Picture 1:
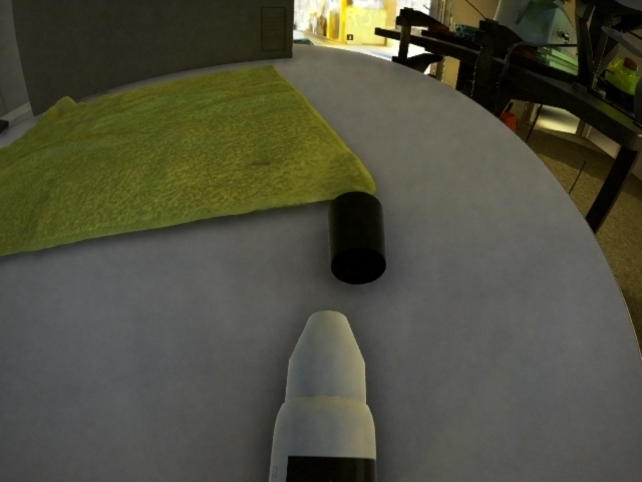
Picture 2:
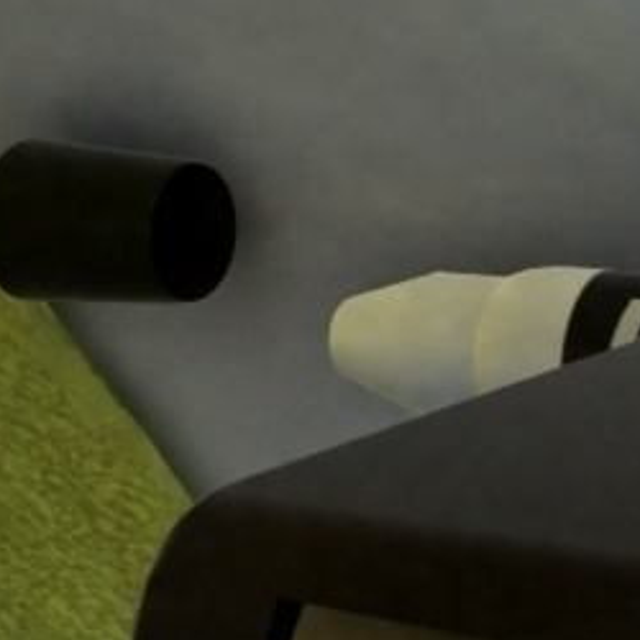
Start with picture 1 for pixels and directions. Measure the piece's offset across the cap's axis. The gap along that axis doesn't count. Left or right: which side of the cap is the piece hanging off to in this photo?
left
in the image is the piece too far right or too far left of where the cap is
too far left
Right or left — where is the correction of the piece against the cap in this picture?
Right
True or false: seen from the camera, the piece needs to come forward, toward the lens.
False
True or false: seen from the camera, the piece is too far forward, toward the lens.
True
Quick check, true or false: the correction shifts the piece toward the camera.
False
